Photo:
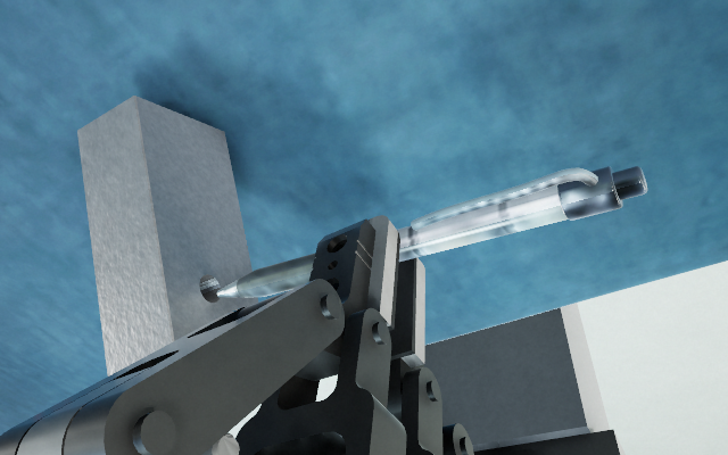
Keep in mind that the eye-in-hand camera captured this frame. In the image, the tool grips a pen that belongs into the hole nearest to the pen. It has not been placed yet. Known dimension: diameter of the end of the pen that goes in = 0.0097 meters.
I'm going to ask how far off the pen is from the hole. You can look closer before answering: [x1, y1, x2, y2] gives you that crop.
[180, 250, 300, 370]
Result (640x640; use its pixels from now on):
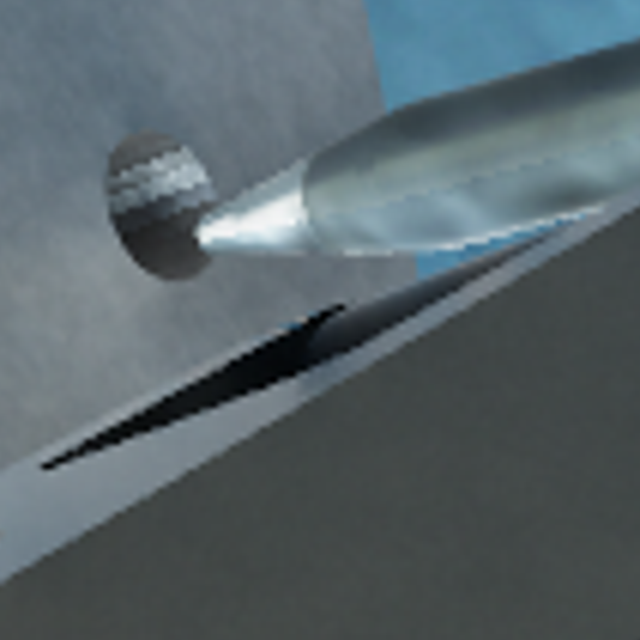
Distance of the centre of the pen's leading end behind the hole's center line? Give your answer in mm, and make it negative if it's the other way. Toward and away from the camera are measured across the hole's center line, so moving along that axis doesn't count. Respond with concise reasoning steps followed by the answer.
Leading end at (213, 234), hole at (163, 205)
Gap along the axis ≈ 1.3 mm
Pushed straight in, it lands at (198, 240)
Its miss has a component of 21.1 px away from the viewer
Scale that way ≈ 9.84 px/mm
Offset = 21.1 / 9.84 = 2.1 mm
Answer: 2.1
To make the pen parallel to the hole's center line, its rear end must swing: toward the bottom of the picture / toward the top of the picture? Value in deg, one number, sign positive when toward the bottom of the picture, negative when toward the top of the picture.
-4
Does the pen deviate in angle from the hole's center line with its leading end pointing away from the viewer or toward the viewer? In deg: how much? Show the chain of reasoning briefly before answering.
Leading end at (213, 234)
30 mm back along its center line: (538, 145)
If it were straight, that would be at (564, 100)
The difference has a component of 34.9 px toward the viewer
At about 8.66 px/mm, that's 34.9 / 8.66 = 4.0 mm
Its rear end leans asin(4.0 / 30) = 8° that way, so its leading end points away from the viewer
Answer: 8° away
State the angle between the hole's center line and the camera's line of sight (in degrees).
50
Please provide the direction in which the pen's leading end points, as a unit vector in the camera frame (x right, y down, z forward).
[-0.82, 0.25, 0.52]
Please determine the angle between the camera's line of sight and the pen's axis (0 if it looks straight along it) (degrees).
43
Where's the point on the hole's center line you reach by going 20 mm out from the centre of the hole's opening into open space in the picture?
(391, 116)
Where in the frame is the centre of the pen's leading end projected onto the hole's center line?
(177, 200)
